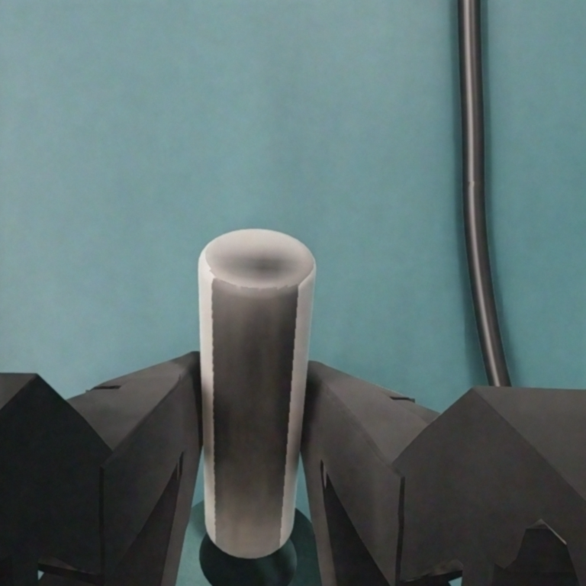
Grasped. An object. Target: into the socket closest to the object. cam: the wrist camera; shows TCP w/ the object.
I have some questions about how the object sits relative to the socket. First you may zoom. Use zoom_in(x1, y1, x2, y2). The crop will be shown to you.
zoom_in(120, 226, 480, 586)
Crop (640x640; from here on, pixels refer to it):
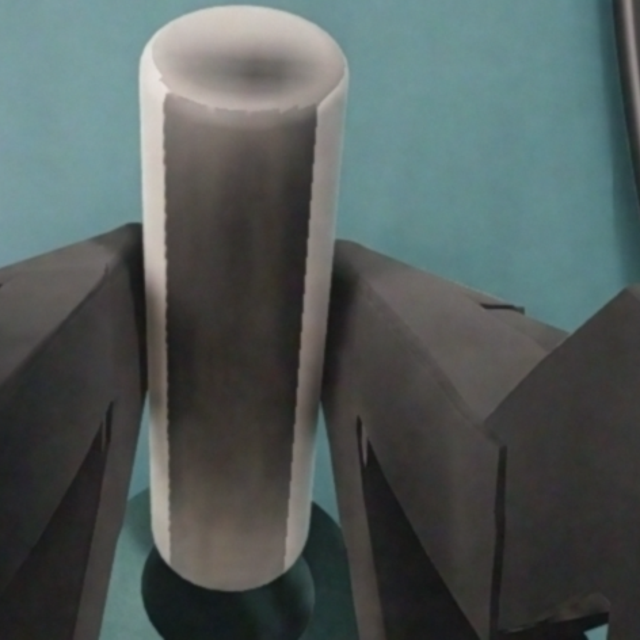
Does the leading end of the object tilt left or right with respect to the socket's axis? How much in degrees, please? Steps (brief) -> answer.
Leading end at (230, 530)
50 mm back along its center line: (247, 142)
If it were straight, that would be at (310, 150)
The difference has a component of 63.4 px left
At about 12.43 px/mm, that's 63.4 / 12.43 = 5.1 mm
Its rear end leans asin(5.1 / 50) = 6° that way, so its leading end points right
So: 6° right
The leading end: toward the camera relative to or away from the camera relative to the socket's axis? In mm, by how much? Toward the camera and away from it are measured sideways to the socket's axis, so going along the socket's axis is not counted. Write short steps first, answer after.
Leading end at (230, 530), socket at (228, 586)
Gap along the axis ≈ 2.9 mm
Pushed straight in, it lands at (226, 548)
Its miss has a component of 37.3 px away from the camera
Scale that way ≈ 8.44 px/mm
Offset = 37.3 / 8.44 = 4.4 mm
So: 4.4 mm away
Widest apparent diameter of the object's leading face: 154 px
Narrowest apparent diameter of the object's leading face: 129 px
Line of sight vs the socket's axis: 34°
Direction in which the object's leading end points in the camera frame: [-0.06, 0.82, 0.58]
